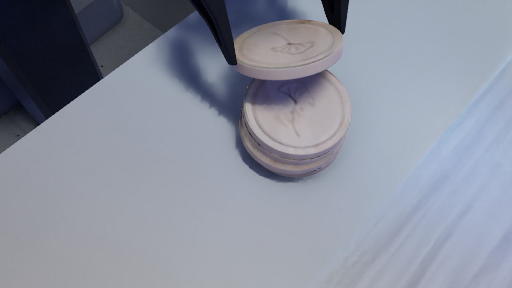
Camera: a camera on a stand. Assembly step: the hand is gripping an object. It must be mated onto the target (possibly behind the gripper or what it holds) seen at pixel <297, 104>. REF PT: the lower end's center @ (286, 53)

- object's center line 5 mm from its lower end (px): (286, 46)
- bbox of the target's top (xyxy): [243, 59, 351, 154]
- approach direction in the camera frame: [-0.05, 0.43, 0.90]
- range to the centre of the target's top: 34.9 cm
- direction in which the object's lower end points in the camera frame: [0.13, 0.80, 0.59]
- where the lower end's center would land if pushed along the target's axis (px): (283, 72)
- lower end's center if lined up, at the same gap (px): (302, 87)
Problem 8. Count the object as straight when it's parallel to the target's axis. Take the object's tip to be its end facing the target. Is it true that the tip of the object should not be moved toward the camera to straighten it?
Yes
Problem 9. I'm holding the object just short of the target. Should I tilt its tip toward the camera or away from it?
Away from the camera.
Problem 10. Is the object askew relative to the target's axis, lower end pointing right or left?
right
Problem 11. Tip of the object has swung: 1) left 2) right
2
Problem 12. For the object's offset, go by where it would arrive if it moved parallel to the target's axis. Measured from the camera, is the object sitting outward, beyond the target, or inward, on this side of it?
Outward
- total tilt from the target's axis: 30°
